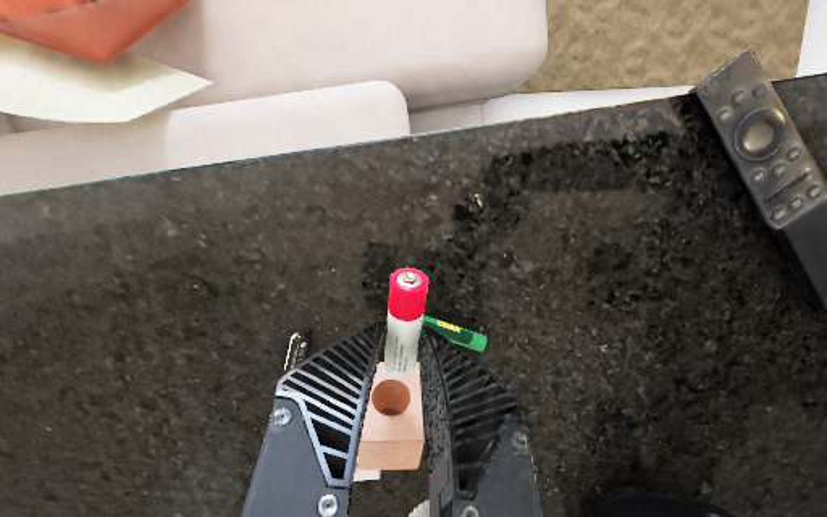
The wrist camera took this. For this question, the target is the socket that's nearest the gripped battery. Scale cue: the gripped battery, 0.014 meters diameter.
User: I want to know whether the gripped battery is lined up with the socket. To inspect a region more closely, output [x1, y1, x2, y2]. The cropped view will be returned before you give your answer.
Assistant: [250, 280, 440, 470]
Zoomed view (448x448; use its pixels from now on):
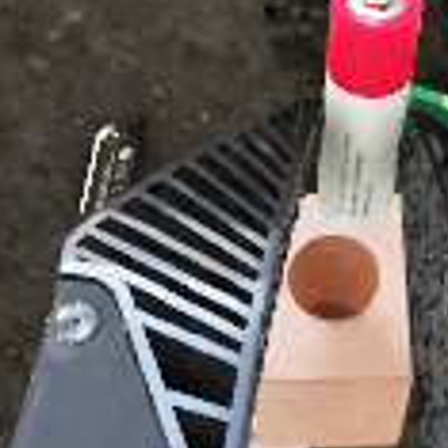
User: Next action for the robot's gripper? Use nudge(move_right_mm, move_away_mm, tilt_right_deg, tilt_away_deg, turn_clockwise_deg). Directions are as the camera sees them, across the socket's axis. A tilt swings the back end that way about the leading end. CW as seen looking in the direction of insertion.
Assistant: nudge(-2.8, 0.7, -1, -4, 0)
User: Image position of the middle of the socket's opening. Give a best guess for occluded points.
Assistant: (334, 276)
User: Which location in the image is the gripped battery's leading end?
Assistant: (354, 198)
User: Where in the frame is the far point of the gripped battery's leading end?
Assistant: (357, 168)
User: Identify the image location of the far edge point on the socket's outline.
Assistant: (337, 234)
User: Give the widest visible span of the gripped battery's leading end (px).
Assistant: 75
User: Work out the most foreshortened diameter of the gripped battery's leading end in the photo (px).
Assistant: 61
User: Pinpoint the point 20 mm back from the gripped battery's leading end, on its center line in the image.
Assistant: (362, 126)
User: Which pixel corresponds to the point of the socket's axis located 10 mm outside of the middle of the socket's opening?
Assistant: (335, 251)
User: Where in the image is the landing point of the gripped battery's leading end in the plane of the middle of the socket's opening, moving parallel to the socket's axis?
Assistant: (346, 280)
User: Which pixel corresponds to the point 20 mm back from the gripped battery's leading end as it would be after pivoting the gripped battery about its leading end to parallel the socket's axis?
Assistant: (361, 132)
